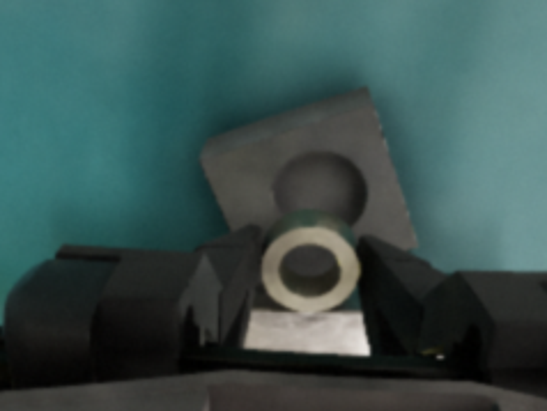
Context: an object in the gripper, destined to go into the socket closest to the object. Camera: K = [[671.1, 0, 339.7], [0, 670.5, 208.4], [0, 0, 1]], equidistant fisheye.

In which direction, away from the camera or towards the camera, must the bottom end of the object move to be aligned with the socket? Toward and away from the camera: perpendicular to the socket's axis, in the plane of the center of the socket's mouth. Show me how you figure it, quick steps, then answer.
Leading end at (309, 251), socket at (319, 195)
Gap along the axis ≈ 22.2 mm
Pushed straight in, it lands at (309, 214)
Its miss has a component of 18.2 px away from the camera
Scale that way ≈ 3.11 px/mm
Offset = 18.2 / 3.11 = 5.9 mm
=> Towards
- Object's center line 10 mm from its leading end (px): (310, 270)
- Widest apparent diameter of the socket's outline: 97 px
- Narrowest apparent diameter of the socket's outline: 87 px
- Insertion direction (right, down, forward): [-0.04, -0.43, 0.90]
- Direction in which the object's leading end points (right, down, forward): [-0.04, -0.42, 0.90]
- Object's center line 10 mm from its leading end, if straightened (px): (310, 270)
